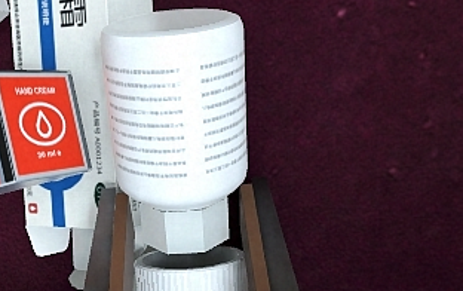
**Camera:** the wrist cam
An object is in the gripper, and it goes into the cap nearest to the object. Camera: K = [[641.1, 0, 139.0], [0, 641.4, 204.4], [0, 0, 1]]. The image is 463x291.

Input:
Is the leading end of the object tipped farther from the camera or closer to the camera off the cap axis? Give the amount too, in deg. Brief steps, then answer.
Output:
If it were straight, the object would be seen about 79° from end-on
It's seen about 62° from end-on
Its back end leans 79 - 62 = 17° closer to the camera, so its leading end points farther from the camera
Answer: farther, 17°
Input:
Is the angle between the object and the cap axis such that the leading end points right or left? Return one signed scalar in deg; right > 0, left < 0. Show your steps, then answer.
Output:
Leading end at (186, 232)
50 mm back along its center line: (171, 43)
If it were straight, that would be at (171, 40)
The difference has a component of 0.6 px right
At about 4.1 px/mm, that's 0.6 / 4.1 = 0.1 mm
Its back end leans asin(0.1 / 50) = 0° that way
Answer: 0
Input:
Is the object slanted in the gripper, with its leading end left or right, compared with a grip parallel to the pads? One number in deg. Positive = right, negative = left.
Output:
0
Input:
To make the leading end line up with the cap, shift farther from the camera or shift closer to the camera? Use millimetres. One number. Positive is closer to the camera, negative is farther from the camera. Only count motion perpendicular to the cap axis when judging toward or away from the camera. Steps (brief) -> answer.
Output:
Leading end at (186, 232), cap at (189, 256)
Gap along the axis ≈ 5.7 mm
Pushed straight in, it lands at (187, 253)
Its miss has a component of 3.5 px farther from the camera
Scale that way ≈ 0.83 px/mm
Offset = 3.5 / 0.83 = 4.2 mm
Answer: +4.2
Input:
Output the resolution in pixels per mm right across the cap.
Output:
3.8
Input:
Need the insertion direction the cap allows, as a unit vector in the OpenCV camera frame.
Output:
[0.09, 0.99, 0.14]
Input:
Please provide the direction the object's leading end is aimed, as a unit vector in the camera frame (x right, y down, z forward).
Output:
[0.10, 0.90, 0.42]
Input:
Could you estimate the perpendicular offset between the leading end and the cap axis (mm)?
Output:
4.3 mm
